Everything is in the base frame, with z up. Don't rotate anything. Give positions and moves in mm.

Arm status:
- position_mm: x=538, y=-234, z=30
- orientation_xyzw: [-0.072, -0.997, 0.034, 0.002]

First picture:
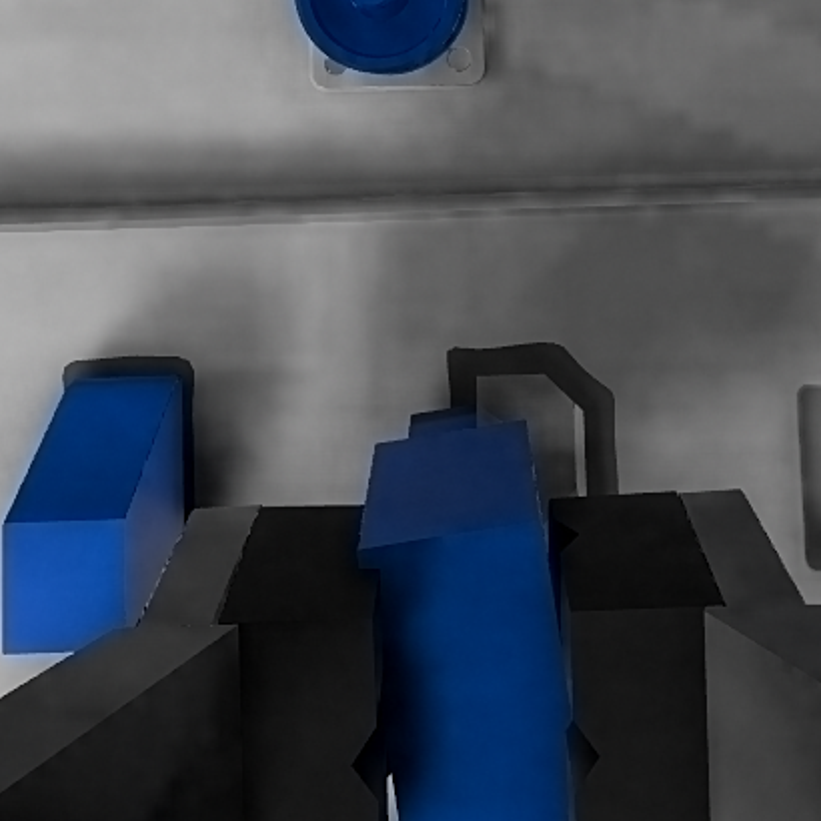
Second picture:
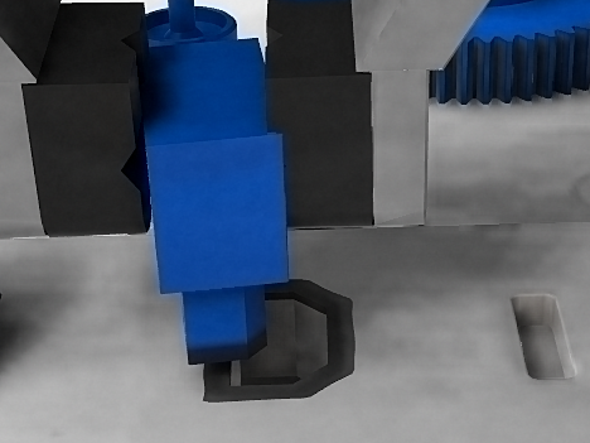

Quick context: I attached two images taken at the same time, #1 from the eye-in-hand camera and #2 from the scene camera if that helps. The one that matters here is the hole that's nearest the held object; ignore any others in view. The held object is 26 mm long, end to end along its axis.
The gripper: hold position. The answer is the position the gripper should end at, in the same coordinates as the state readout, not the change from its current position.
x=538, y=-234, z=30
